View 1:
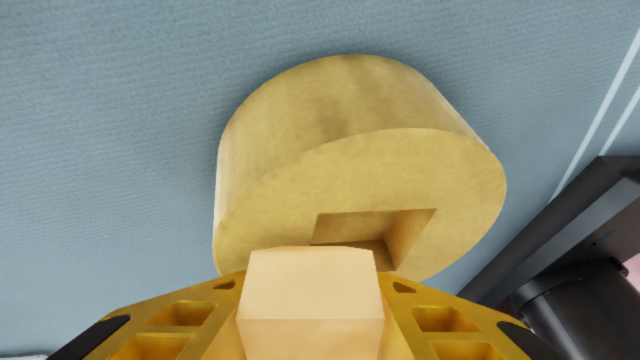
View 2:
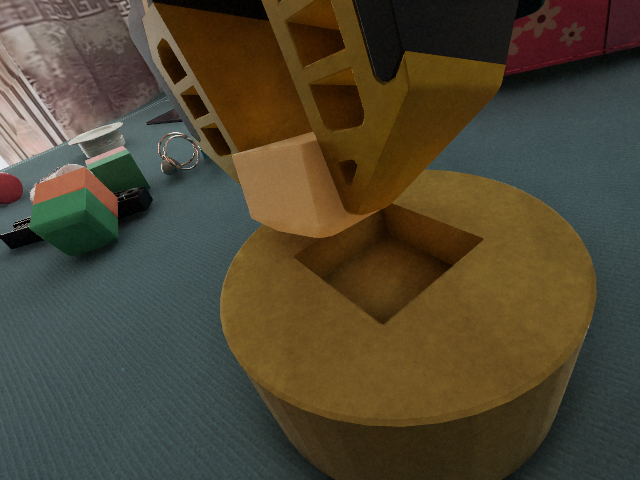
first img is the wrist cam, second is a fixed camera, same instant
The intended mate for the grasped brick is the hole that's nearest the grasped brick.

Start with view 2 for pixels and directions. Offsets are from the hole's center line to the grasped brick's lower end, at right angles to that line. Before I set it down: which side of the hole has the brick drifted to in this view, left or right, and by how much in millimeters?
Left, 13 millimeters
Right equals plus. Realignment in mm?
13 mm
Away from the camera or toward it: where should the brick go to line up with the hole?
Toward it
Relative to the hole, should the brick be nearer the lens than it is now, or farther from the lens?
Nearer
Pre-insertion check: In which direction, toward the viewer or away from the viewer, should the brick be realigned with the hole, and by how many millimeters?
Toward the viewer, 12 mm
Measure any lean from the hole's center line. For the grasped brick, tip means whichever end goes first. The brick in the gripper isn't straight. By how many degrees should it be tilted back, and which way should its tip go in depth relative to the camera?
15°, tip away from the camera
